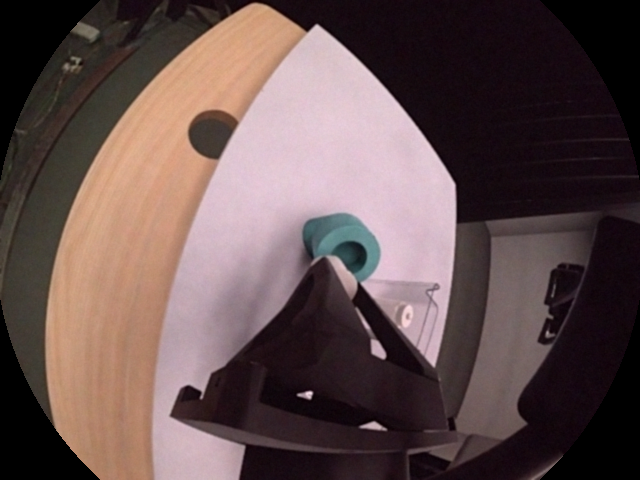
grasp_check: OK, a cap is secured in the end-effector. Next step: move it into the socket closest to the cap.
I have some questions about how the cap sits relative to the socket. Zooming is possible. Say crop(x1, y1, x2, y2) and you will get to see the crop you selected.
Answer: crop(250, 210, 390, 350)
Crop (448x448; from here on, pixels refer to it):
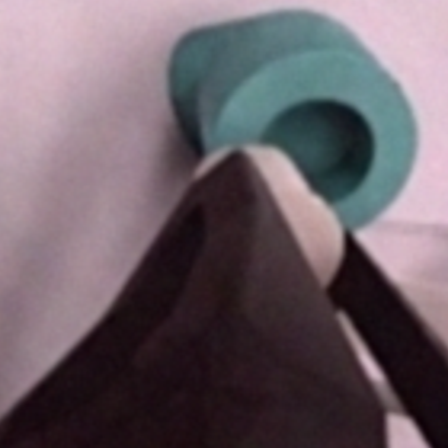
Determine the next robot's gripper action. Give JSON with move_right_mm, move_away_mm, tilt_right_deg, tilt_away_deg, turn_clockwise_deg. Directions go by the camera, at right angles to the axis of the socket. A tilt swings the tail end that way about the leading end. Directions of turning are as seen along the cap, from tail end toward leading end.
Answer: {"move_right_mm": 17.3, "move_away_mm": -1.6, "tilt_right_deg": -5, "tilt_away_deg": 3, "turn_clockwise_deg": 0}
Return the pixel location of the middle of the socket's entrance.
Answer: [316, 155]
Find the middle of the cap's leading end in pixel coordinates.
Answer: [244, 195]
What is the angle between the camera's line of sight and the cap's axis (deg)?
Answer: 28 degrees
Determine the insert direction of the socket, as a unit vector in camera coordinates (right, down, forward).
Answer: [-0.09, -0.37, 0.92]
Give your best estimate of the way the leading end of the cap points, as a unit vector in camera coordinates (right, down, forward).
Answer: [-0.16, -0.30, 0.94]
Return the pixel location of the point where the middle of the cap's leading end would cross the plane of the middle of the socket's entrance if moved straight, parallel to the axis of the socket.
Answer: [242, 187]
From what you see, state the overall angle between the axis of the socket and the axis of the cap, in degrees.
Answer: 6 degrees
